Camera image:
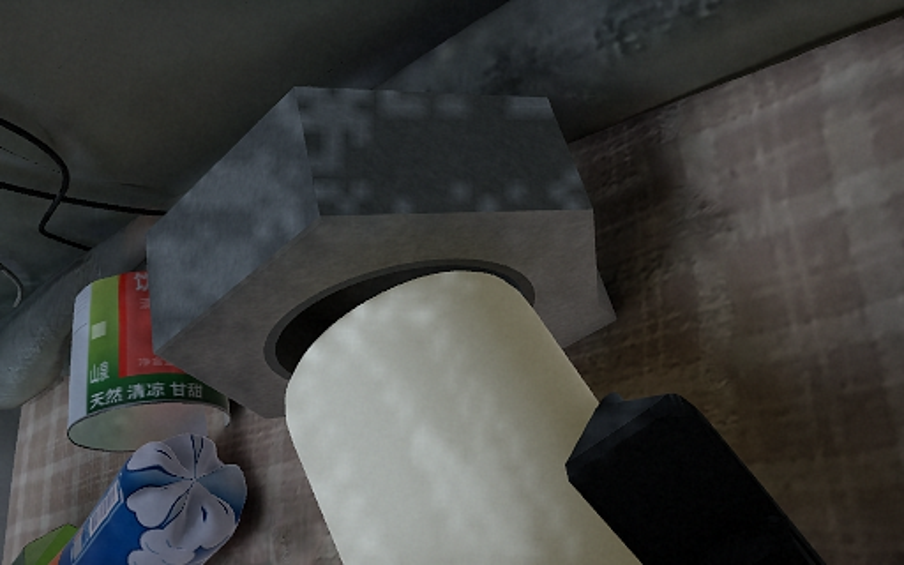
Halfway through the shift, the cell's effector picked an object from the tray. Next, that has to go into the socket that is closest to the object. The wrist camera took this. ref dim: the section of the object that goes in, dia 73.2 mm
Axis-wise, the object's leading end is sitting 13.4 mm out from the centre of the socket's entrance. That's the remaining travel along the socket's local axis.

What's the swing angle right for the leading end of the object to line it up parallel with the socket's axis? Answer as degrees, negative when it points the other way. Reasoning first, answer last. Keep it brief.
Leading end at (399, 346)
50 mm back along its center line: (488, 506)
If it were straight, that would be at (443, 527)
The difference has a component of 48.5 px right
At about 4.06 px/mm, that's 48.5 / 4.06 = 11.9 mm
Its tail end leans asin(11.9 / 50) = 14° that way, so its leading end points left
Answer: 14
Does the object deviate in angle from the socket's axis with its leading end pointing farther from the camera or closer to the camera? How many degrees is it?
4° farther
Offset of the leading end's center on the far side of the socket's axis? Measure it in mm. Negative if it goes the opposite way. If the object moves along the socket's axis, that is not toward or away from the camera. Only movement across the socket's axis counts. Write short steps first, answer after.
Leading end at (399, 346), socket at (403, 332)
Gap along the axis ≈ 13.4 mm
Pushed straight in, it lands at (390, 304)
Its miss has a component of 30.4 px closer to the camera
Scale that way ≈ 1.43 px/mm
Offset = 30.4 / 1.43 = 21.3 mm
Answer: -21.3
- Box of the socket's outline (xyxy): [275, 265, 523, 384]
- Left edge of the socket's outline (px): (279, 363)
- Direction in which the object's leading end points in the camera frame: [-0.47, -0.74, 0.48]
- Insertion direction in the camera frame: [-0.25, -0.86, 0.45]
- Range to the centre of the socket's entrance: 23.0 cm
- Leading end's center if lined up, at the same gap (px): (413, 371)
